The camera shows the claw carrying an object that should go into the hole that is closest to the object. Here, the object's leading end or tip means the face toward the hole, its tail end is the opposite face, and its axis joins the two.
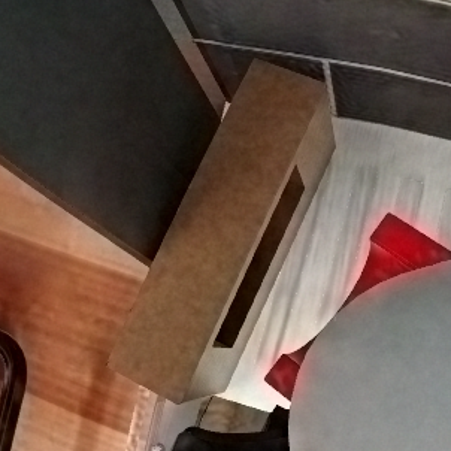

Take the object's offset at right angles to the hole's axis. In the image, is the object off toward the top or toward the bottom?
Bottom
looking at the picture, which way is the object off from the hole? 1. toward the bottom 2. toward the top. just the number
1
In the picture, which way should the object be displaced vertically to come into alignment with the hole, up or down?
Up
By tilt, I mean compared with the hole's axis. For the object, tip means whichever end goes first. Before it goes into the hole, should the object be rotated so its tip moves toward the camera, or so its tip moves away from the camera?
It should be rotated so its tip moves toward the camera.
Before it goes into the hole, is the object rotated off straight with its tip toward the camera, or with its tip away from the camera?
It's rotated with its tip away from the camera.
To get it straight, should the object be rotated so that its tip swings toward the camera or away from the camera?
Toward the camera
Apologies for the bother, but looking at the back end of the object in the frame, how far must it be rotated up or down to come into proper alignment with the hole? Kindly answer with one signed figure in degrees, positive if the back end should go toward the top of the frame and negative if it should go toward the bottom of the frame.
+12°
